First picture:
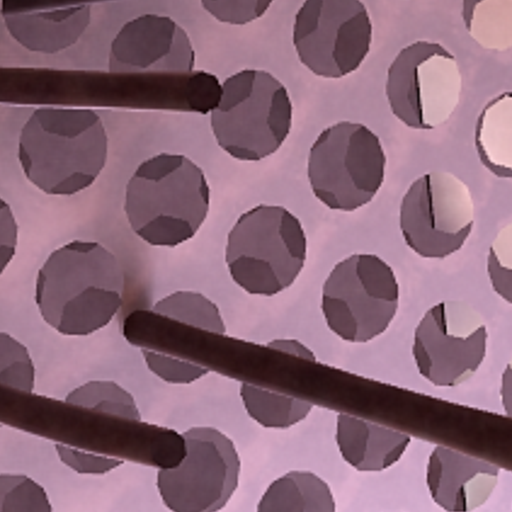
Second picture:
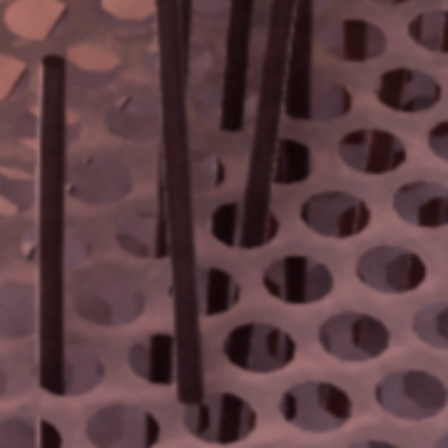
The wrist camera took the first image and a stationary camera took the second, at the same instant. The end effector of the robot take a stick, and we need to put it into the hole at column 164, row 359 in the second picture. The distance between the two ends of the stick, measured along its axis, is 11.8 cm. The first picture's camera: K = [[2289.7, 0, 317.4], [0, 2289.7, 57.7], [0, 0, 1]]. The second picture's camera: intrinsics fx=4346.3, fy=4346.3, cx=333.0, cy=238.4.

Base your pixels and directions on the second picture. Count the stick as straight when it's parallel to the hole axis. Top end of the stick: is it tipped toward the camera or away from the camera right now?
away
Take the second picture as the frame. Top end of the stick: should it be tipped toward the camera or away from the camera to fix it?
toward
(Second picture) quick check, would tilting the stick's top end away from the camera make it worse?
yes
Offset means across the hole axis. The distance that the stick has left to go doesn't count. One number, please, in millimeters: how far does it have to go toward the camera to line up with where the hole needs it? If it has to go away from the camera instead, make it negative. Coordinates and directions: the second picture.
-5.8 mm
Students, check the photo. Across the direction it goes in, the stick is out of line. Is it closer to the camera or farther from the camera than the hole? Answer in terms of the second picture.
Closer
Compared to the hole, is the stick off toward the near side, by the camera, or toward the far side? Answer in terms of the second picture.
Toward the near side, 5.8 mm.
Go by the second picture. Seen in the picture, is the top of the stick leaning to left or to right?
left
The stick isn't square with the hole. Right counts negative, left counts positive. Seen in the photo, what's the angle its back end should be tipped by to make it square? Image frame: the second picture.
-5°
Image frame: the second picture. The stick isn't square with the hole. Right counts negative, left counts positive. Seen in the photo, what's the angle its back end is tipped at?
5°
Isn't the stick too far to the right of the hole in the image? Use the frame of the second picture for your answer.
Yes
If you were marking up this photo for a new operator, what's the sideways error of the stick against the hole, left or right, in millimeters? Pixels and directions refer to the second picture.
Right, 3.2 mm
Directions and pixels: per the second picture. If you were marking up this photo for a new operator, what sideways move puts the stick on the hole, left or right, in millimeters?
Left, 3.2 mm
